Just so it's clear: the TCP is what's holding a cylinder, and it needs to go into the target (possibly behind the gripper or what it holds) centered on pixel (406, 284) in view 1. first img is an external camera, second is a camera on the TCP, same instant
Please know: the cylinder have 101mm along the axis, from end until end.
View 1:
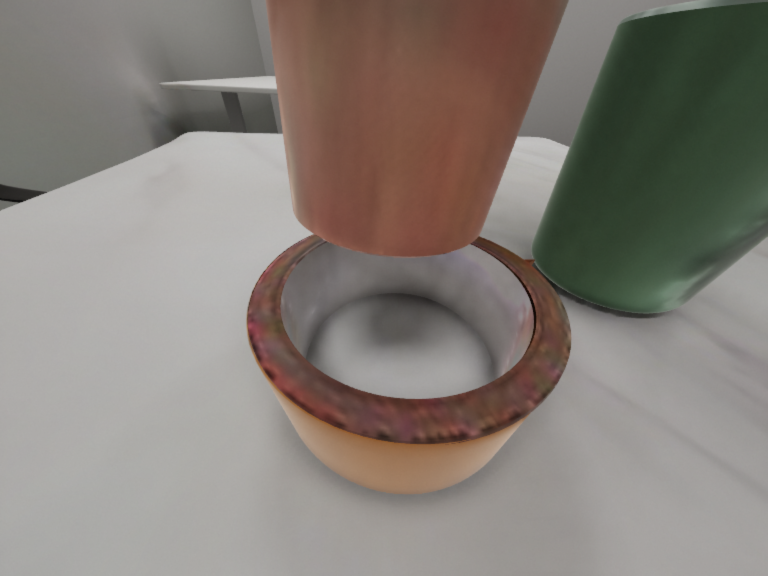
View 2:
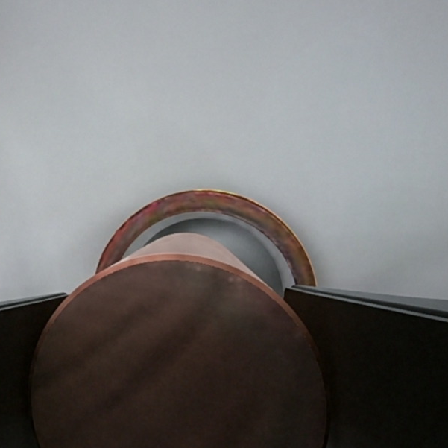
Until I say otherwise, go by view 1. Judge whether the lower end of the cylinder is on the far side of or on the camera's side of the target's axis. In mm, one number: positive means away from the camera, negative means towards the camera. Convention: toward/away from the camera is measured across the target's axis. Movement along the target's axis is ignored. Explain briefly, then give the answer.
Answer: Leading end at [388, 209], target at [406, 284]
Gap along the axis ≈ 27.6 mm
Pushed straight in, it lands at [385, 295]
Its miss has a component of 12.6 px towards the camera
Scale that way ≈ 2.07 px/mm
Offset = 12.6 / 2.07 = 6.1 mm
Answer: -6.1
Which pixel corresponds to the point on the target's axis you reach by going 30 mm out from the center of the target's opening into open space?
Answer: [417, 191]
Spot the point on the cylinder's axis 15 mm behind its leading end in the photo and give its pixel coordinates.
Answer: [397, 137]
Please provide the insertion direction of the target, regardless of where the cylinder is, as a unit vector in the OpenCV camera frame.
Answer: [-0.03, 0.76, 0.65]
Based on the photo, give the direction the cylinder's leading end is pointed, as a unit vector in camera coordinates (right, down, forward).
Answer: [-0.10, 0.76, 0.64]
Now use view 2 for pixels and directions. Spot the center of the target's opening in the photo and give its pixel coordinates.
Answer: [201, 303]
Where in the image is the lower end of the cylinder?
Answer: [185, 292]
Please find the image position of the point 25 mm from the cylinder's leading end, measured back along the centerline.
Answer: [183, 305]
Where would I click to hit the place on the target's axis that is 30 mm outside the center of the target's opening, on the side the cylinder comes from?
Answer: [200, 313]
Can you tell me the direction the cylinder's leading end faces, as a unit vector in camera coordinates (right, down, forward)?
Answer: [0.14, -0.05, 0.99]
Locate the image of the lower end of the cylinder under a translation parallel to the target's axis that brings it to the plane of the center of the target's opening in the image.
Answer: [187, 286]
